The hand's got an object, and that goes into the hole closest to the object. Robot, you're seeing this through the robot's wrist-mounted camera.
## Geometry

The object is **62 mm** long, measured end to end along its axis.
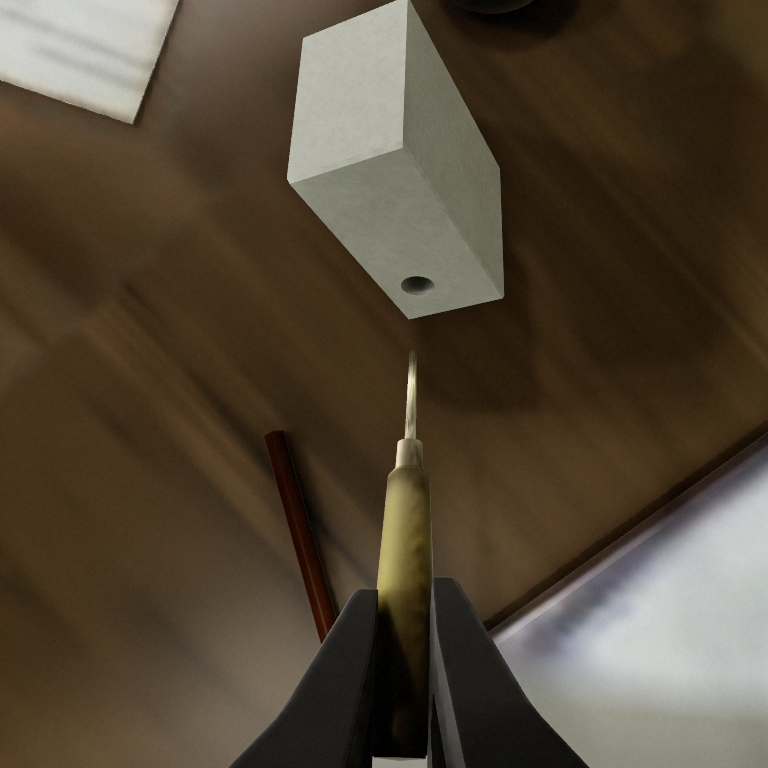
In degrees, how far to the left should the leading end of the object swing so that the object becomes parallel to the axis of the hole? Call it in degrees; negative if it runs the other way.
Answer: 0
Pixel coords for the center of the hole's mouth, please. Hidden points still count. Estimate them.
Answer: [417, 286]
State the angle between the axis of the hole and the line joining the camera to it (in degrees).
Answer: 56°
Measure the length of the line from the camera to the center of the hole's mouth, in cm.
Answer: 13.5 cm
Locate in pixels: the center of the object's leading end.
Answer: [413, 349]
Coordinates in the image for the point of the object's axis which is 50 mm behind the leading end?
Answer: [403, 667]
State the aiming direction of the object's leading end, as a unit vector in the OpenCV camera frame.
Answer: [0.04, -0.90, 0.43]
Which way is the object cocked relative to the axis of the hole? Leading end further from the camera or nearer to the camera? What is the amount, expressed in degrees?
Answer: nearer, 1°
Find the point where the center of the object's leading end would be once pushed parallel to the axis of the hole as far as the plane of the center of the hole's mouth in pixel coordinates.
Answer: [414, 304]
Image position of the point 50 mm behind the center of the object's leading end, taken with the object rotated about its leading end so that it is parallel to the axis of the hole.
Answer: [405, 666]
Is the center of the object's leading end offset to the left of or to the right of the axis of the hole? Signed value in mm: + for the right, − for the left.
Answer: 0
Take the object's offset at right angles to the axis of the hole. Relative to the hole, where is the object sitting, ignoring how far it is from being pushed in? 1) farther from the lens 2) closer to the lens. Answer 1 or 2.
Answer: 1
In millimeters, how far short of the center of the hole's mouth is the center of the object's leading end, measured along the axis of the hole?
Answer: 9 mm
